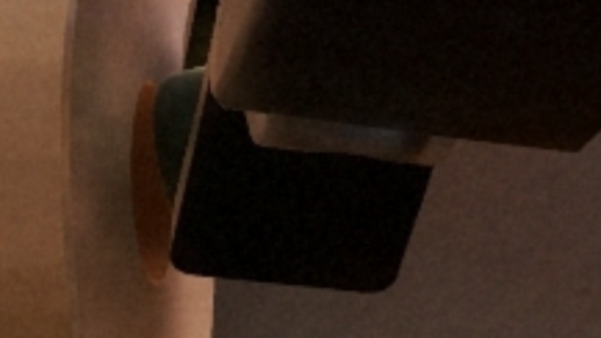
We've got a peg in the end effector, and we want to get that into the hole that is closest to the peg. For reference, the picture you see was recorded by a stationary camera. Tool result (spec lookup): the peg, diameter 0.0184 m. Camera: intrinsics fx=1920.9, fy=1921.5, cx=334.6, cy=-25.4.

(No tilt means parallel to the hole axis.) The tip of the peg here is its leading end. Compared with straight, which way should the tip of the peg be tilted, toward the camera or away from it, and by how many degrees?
Toward the camera, 4°

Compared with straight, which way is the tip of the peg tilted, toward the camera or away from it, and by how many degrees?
Away from the camera, 4°

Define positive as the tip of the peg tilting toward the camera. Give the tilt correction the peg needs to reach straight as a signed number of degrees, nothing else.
4

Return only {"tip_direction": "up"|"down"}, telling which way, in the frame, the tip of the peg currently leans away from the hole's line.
{"tip_direction": "down"}

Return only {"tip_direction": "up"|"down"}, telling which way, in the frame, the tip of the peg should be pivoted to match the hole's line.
{"tip_direction": "up"}

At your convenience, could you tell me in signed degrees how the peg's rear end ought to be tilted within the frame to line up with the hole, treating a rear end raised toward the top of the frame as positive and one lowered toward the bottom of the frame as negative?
-10°

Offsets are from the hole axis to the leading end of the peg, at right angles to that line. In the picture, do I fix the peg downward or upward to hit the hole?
Fix it downward in the picture.

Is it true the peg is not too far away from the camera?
No
